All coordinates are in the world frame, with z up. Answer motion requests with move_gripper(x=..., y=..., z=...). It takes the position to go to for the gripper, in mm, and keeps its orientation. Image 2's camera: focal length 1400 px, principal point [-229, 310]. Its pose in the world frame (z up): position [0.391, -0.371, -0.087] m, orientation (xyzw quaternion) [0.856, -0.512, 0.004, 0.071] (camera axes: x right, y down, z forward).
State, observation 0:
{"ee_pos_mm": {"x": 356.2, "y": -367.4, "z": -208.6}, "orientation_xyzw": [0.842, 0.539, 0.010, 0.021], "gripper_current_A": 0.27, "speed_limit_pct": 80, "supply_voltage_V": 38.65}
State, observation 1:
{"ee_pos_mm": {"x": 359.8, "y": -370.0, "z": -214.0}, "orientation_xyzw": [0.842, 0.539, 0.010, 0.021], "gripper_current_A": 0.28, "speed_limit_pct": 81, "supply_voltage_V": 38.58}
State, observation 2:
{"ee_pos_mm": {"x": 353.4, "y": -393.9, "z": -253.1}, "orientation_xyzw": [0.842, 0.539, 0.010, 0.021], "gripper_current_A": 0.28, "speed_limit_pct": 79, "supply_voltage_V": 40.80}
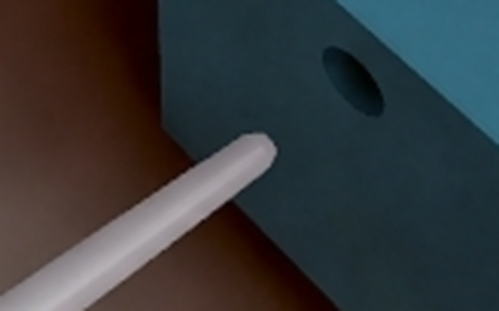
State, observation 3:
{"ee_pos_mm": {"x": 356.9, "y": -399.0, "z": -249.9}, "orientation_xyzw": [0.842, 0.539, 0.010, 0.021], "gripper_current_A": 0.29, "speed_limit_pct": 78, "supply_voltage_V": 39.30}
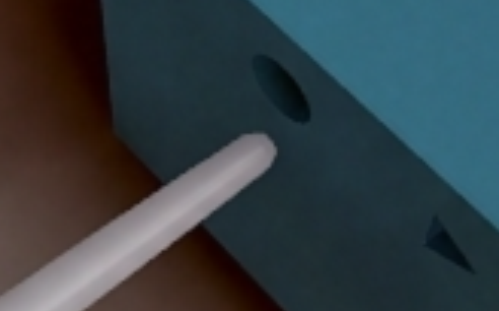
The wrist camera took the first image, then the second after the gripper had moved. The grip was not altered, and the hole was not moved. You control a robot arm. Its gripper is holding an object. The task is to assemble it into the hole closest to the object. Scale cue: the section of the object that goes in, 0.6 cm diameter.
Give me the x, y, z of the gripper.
{"x": 356.9, "y": -399.0, "z": -249.9}
